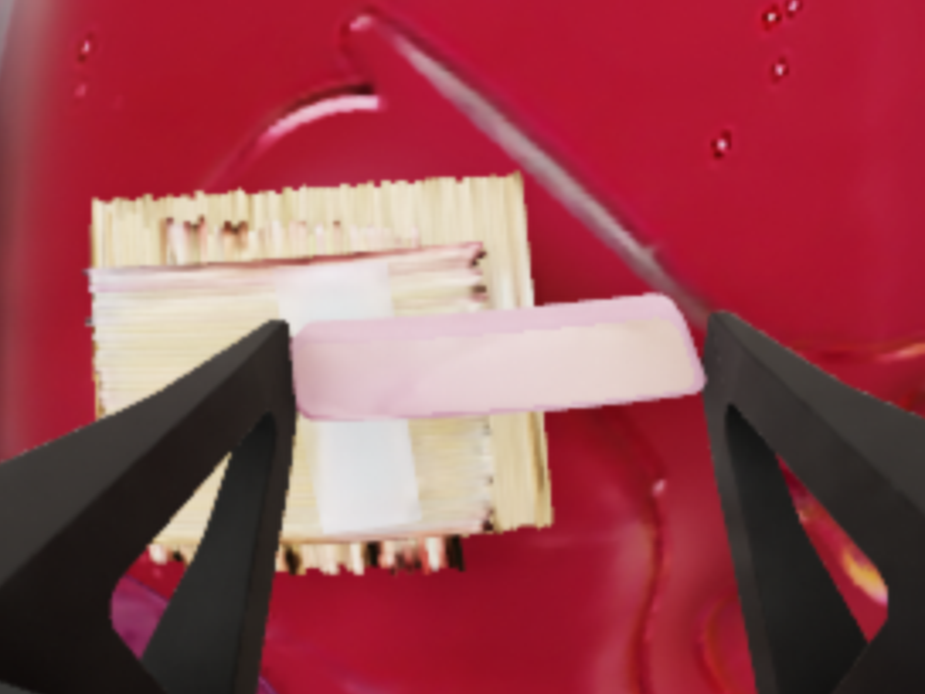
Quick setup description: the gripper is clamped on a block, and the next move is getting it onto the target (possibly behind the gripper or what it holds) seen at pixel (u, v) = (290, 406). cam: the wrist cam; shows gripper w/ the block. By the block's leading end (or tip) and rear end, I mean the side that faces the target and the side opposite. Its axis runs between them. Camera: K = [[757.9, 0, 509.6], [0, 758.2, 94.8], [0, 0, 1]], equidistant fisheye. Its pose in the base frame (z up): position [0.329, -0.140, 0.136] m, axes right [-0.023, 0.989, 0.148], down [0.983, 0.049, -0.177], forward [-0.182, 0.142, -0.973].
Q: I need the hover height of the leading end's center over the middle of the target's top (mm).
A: 7.9
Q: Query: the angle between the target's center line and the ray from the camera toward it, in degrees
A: 16
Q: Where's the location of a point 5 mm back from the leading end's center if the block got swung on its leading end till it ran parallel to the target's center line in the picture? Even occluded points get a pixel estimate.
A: [500, 358]
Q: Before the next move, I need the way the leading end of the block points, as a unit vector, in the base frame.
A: [-0.17, 0.15, -0.97]
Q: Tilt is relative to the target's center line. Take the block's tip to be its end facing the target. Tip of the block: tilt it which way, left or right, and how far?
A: 9° to the left
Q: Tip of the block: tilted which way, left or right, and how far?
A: 9° to the right
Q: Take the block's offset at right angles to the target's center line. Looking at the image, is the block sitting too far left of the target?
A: No
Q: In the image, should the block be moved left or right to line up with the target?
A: Left
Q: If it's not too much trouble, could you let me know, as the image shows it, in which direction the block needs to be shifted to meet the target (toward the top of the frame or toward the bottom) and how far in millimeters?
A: Toward the bottom of the frame, 11.2 mm
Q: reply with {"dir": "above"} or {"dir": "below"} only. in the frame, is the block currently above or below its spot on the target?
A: {"dir": "above"}
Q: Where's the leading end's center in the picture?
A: [496, 352]
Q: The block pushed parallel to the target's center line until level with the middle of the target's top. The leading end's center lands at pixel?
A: [490, 345]
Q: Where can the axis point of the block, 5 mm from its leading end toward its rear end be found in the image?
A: [495, 363]
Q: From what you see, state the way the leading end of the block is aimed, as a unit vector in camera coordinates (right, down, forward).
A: [0.01, 0.01, 1.00]
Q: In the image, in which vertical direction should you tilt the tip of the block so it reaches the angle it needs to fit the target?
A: Down
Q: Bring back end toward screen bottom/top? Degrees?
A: Toward screen top, 10°
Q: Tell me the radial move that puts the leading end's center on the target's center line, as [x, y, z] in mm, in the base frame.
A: [11.9, -34.0, 0.0]
